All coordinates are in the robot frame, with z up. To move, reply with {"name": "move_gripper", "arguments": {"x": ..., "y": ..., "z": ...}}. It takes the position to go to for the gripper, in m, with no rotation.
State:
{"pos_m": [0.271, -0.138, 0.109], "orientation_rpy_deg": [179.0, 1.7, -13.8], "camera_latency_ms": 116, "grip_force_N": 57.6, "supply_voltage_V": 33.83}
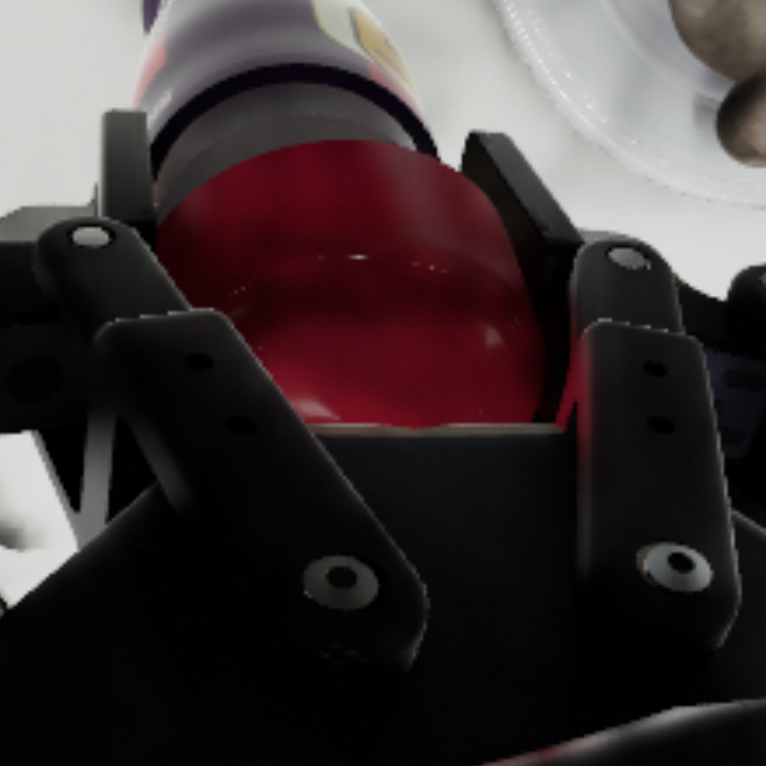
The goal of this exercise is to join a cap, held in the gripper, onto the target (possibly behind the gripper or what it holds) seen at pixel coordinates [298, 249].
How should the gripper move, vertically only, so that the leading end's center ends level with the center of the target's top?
{"name": "move_gripper", "arguments": {"x": 0.271, "y": -0.138, "z": 0.095}}
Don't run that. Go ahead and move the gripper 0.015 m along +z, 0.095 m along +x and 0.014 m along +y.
{"name": "move_gripper", "arguments": {"x": 0.366, "y": -0.124, "z": 0.124}}
